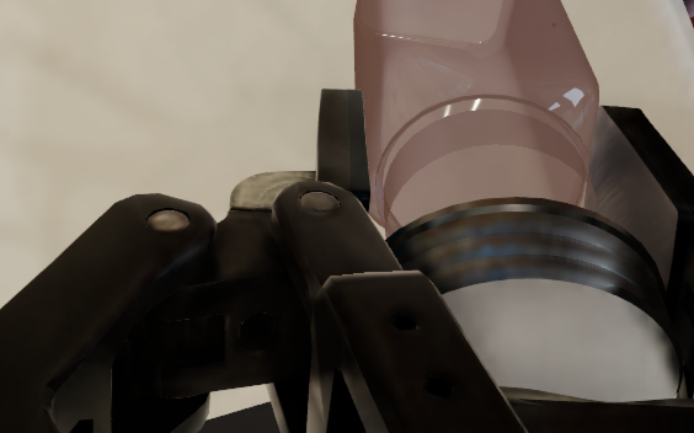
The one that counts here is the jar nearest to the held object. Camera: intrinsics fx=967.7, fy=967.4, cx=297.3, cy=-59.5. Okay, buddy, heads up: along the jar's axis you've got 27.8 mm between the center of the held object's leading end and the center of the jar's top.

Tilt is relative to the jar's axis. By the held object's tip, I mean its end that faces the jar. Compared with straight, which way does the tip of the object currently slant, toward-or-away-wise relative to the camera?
Toward the camera
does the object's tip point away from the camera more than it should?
no
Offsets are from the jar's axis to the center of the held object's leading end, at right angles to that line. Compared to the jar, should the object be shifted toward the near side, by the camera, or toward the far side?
Toward the far side, 10 mm.
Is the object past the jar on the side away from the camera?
No
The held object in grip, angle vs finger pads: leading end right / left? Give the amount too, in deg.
right, 1.4°
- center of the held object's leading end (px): [503, 308]
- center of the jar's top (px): [494, 235]
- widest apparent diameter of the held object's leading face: 314 px
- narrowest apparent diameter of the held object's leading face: 208 px
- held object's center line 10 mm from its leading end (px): [513, 371]
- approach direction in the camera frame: [0.08, -0.39, 0.92]
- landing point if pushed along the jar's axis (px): [484, 187]
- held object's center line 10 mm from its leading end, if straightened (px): [512, 364]
